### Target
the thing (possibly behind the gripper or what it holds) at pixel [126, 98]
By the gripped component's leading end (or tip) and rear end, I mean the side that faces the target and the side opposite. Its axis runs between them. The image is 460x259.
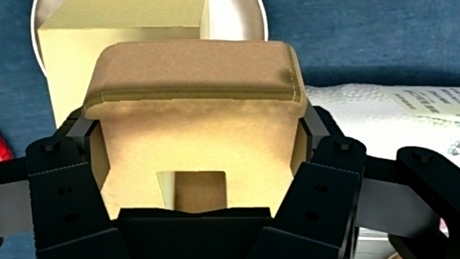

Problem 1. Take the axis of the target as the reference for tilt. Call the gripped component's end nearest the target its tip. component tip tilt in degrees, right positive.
-2.6
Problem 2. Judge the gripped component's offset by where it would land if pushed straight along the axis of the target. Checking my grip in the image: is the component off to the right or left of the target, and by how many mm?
Right, 34 mm
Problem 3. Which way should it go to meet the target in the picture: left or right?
Left
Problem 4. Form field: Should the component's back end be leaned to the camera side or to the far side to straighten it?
The back end should be leaned 12.7° to the camera side.
